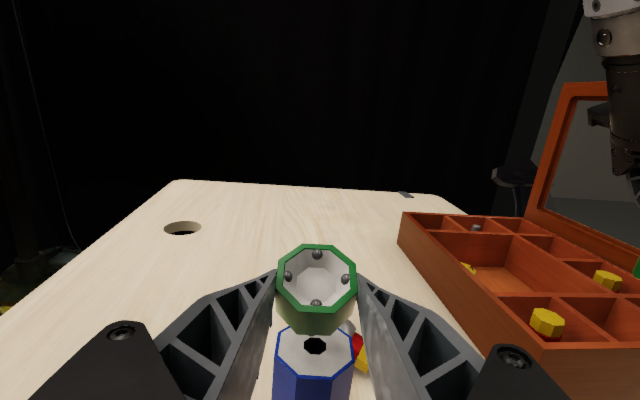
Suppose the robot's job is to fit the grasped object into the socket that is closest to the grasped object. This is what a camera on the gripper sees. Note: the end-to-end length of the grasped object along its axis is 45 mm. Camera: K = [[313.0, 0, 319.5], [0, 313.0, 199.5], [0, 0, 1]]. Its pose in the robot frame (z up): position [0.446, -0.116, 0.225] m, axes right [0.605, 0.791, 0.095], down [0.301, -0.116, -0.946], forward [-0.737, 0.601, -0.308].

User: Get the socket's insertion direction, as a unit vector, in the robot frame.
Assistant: [0.00, 0.00, -1.00]

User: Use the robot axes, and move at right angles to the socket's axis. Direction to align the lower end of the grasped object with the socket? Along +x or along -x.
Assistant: +x

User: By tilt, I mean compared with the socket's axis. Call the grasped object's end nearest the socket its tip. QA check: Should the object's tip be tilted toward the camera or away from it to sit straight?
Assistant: The tip should be tilted 24° toward the camera.

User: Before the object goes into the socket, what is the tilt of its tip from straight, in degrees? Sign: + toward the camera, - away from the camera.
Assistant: -24°

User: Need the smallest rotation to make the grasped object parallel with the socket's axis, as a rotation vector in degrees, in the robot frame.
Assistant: [-15, -18, 0]

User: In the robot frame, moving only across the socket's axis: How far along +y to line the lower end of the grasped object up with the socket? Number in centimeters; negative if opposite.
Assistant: 0.0

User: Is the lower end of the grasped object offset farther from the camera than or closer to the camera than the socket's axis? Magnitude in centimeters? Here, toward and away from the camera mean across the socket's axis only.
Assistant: farther, 0.3 cm
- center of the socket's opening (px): [315, 345]
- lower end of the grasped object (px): [311, 330]
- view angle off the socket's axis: 47°
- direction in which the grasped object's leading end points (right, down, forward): [-0.07, 0.74, 0.67]
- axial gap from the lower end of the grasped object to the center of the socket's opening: 0.6 cm
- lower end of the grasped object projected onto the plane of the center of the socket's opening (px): [310, 340]
